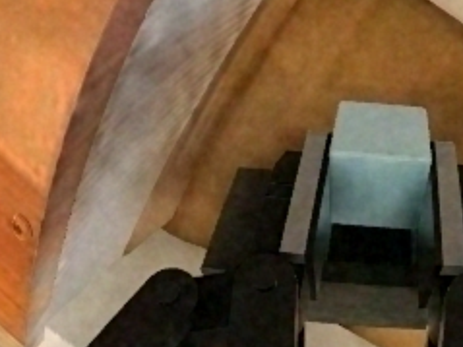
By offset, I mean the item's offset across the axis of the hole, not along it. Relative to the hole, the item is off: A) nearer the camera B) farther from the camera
B

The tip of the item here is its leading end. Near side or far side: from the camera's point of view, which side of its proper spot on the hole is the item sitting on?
Far side

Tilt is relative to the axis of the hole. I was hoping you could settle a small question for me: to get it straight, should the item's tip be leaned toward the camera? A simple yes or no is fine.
No
